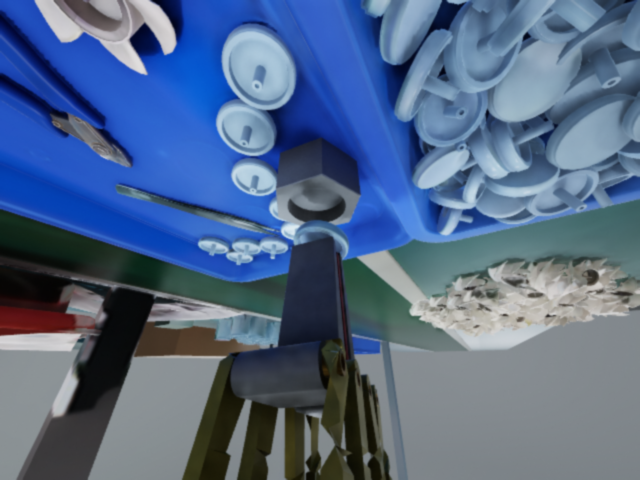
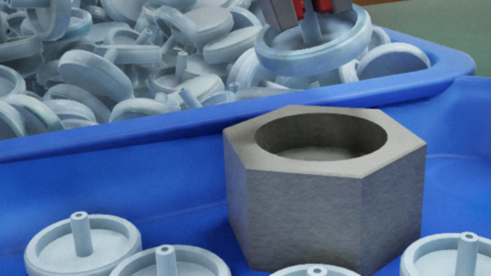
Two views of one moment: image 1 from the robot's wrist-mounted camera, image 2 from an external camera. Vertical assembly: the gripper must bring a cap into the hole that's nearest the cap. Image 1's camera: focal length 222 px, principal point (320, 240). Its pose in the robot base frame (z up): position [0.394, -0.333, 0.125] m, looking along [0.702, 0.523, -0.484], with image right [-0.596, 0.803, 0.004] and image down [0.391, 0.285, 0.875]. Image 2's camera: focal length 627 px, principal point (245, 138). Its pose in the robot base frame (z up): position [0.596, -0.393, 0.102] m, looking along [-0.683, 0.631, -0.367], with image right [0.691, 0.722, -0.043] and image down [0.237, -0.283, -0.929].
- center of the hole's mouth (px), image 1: (316, 207)
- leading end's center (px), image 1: (322, 239)
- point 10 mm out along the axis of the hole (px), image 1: (316, 220)
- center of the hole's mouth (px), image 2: (320, 134)
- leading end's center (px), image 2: (315, 48)
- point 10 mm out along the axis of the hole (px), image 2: (320, 101)
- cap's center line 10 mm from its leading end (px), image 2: (306, 15)
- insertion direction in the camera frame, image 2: [0.04, 0.93, 0.37]
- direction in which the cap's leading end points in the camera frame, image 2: [0.28, 0.81, 0.52]
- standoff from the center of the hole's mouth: 24 mm
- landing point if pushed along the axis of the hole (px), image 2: (315, 130)
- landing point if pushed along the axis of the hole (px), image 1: (322, 206)
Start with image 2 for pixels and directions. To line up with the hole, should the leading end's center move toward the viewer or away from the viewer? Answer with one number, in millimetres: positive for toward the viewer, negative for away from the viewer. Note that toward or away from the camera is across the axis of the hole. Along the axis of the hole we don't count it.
4
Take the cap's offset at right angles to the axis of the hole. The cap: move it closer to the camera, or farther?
Closer
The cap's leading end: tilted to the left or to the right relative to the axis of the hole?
right
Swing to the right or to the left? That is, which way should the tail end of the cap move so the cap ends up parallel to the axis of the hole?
right
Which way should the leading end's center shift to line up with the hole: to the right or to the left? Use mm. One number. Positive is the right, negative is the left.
1
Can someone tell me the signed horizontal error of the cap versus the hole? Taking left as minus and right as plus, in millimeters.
-1 mm
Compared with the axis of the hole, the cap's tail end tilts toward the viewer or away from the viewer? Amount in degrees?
toward, 13 degrees
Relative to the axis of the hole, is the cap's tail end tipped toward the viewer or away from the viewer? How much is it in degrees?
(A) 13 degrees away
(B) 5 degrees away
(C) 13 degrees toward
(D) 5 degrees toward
C
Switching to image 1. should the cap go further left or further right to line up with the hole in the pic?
further left
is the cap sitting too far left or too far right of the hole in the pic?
too far right
